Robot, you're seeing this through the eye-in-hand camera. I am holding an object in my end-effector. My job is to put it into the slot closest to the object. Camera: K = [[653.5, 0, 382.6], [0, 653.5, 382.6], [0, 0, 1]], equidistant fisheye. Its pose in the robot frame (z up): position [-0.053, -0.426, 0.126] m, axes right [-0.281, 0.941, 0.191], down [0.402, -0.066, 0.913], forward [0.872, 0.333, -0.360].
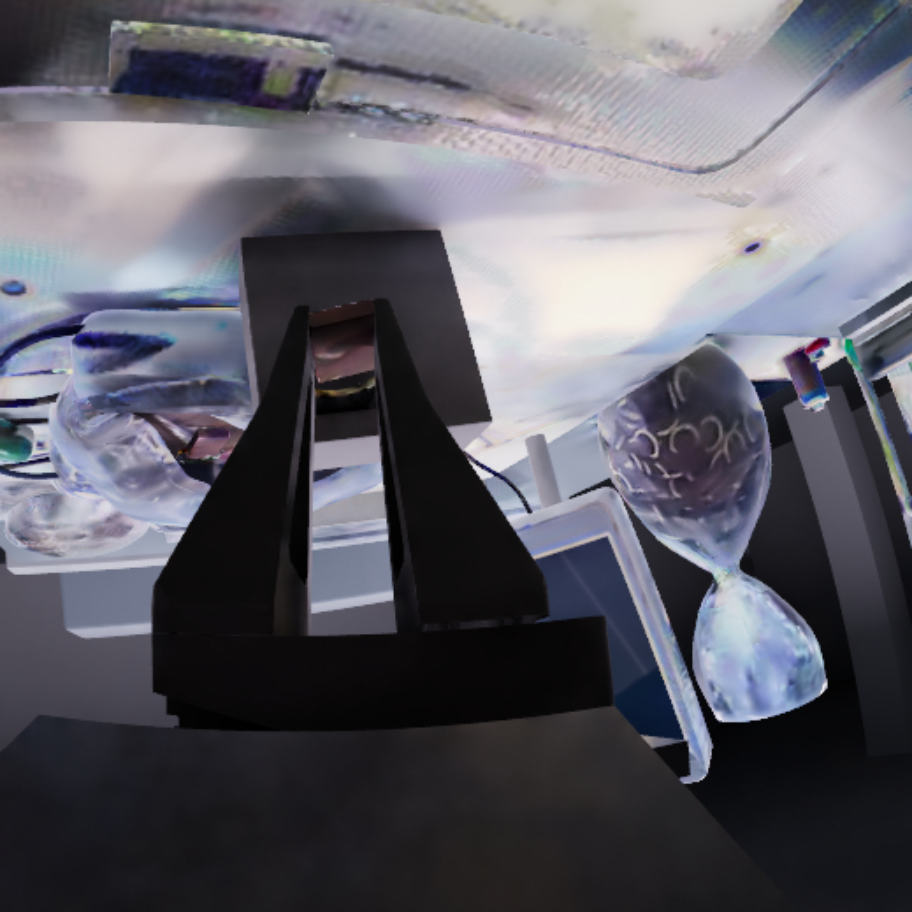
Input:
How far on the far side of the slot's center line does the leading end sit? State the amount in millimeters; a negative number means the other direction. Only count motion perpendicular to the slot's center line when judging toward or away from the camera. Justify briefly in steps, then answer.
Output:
Leading end at [348, 393], slot at [333, 402]
Gap along the axis ≈ 0.7 mm
Pushed straight in, it lands at [348, 394]
Its miss has a component of 13.3 px further from the camera
Scale that way ≈ 3.21 px/mm
Offset = 13.3 / 3.21 = 4.1 mm
Answer: 4.1
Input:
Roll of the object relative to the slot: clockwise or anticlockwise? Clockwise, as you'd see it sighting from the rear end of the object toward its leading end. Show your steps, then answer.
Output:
Across its leading end, its midline runs from [329, 398] to [367, 388]
Matched to the slot, that would run from [329, 397] to [367, 390]
So it's rolled about 4° anticlockwise
Answer: Anticlockwise
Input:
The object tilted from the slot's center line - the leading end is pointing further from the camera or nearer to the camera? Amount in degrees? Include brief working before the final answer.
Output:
Leading end at [348, 393]
30 mm back along its center line: [344, 346]
If it were straight, that would be at [368, 346]
The difference has a component of 7.8 px nearer to the camera
At about 3.6 px/mm, that's 7.8 / 3.6 = 2.2 mm
Its rear end leans asin(2.2 / 30) = 4° that way, so its leading end points further from the camera
Answer: 4 deg further
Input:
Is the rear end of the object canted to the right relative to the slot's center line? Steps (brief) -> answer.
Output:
Leading end at [348, 393]
30 mm back along its center line: [344, 346]
If it were straight, that would be at [368, 346]
The difference has a component of 22.0 px to the left
At about 4.1 px/mm, that's 22.0 / 4.1 = 5.4 mm
Its rear end leans asin(5.4 / 30) = 10° that way, so its leading end points to the right
Answer: No
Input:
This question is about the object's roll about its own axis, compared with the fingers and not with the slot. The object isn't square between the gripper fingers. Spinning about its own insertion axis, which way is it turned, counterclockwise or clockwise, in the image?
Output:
counterclockwise
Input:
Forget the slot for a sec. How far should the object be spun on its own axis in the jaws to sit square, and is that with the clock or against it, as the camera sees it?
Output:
13 degrees with the clock
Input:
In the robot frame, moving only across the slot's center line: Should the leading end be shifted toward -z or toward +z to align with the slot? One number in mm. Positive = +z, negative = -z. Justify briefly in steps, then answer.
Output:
Move to the right ≈ -3.0 mm, along [-0.07, 0.86, 0.50]
Move further from the camera ≈ -4.1 mm, along [-0.04, 0.50, -0.87]
z: -3.0 × 0.5 + -4.1 × -0.87 = 2.1 mm
Answer: 2.1
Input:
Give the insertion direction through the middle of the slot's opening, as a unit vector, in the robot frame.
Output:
[1.00, 0.08, 0.00]
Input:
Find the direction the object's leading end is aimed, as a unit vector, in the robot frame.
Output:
[0.96, 0.27, 0.03]
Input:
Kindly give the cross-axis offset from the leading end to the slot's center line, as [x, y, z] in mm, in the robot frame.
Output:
[0.4, -4.7, 2.1]
